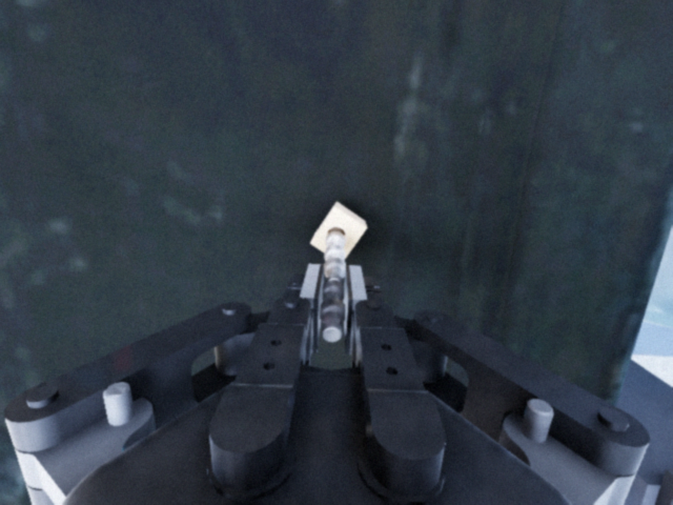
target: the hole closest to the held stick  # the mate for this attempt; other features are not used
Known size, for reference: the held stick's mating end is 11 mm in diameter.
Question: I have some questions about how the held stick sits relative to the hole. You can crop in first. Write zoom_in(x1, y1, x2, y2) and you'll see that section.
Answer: zoom_in(280, 180, 390, 290)
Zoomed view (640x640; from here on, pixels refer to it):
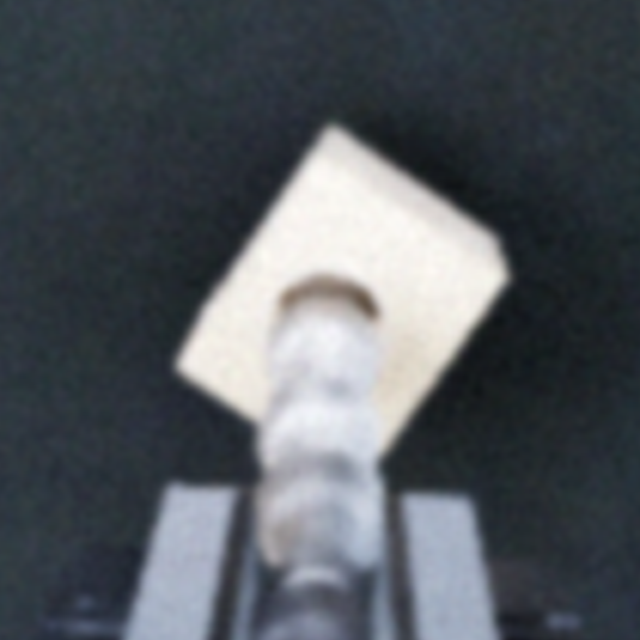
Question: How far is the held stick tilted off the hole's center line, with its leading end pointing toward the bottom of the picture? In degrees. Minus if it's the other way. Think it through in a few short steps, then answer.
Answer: Leading end at (323, 347)
30 mm back along its center line: (317, 505)
If it were straight, that would be at (312, 419)
The difference has a component of 89.4 px toward the bottom of the picture
At about 11.57 px/mm, that's 89.4 / 11.57 = 7.7 mm
Its back end leans asin(7.7 / 30) = 15° that way, so its leading end points toward the top of the picture
Answer: -15
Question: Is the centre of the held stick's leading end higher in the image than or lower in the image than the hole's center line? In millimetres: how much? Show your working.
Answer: Leading end at (323, 347), hole at (325, 332)
Gap along the axis ≈ 4.6 mm
Pushed straight in, it lands at (325, 337)
Its miss has a component of 5.3 px toward the bottom of the picture
Scale that way ≈ 9.89 px/mm
Offset = 5.3 / 9.89 = 0.5 mm
Answer: lower, 0.5 mm
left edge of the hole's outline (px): (266, 332)
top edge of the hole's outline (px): (325, 273)
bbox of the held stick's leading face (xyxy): [267, 296, 380, 396]
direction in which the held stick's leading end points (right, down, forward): [0.02, -0.48, 0.88]
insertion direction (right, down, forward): [0.03, -0.23, 0.97]
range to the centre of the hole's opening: 20.4 cm
